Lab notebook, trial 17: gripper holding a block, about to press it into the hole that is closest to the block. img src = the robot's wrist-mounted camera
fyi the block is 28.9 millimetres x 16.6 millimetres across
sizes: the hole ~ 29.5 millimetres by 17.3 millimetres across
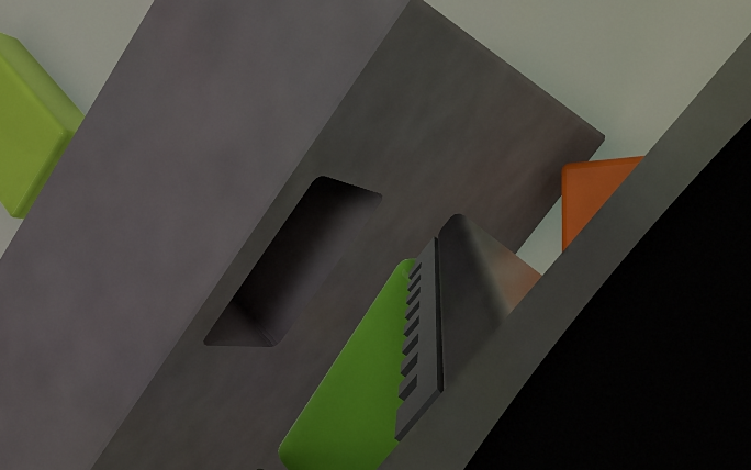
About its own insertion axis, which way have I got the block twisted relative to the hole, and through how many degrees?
Counterclockwise, through 9 degrees.
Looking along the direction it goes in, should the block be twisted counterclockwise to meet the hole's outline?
No.
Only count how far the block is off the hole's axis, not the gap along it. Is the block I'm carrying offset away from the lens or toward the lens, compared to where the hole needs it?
It's offset toward the lens.
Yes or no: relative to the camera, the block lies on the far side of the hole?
No
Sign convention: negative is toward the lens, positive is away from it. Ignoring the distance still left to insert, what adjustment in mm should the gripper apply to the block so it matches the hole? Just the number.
17.3
